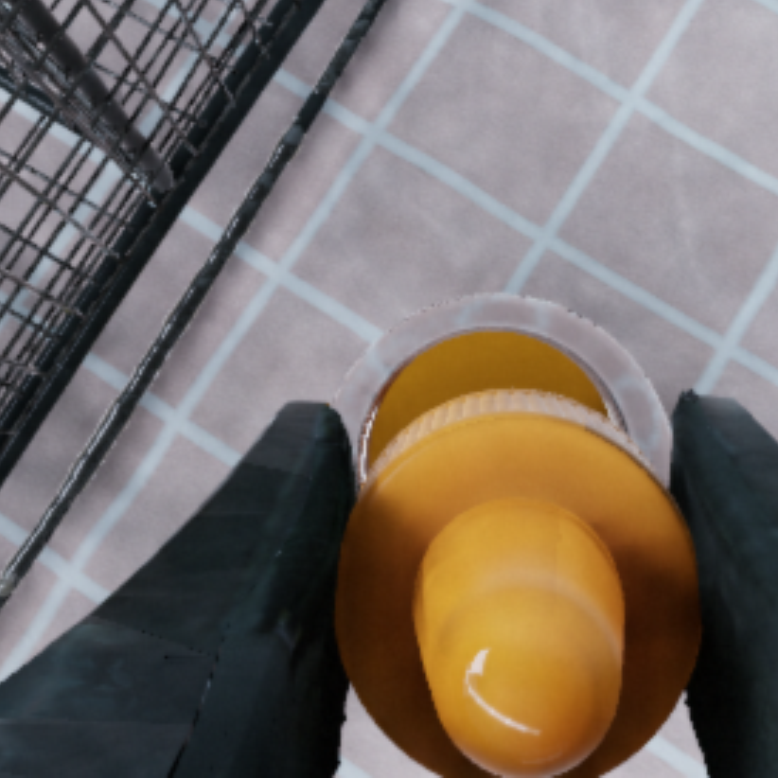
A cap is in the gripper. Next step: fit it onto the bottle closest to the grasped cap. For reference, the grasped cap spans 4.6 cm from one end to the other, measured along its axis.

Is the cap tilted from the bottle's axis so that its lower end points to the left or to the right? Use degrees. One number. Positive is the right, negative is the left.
-0.4
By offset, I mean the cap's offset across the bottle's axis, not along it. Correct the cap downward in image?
No
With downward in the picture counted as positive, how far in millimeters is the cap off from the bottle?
+9.9 mm
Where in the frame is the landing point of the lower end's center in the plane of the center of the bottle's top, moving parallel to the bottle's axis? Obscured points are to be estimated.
(512, 555)
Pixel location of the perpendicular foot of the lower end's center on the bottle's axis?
(491, 451)
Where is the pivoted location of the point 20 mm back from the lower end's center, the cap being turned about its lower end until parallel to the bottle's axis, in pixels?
(514, 566)
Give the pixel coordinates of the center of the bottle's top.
(492, 454)
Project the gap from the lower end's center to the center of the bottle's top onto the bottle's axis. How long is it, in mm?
Unclear when looking along the axis: roughly 0 to 9 mm. A look from the side would settle it.
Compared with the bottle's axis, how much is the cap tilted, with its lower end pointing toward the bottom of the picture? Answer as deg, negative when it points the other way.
-8.4
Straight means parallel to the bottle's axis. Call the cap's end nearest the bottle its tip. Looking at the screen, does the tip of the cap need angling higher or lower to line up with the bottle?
Lower
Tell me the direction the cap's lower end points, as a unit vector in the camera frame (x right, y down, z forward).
[0.03, 0.13, 0.99]
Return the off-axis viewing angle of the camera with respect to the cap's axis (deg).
10.2°
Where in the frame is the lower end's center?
(513, 558)
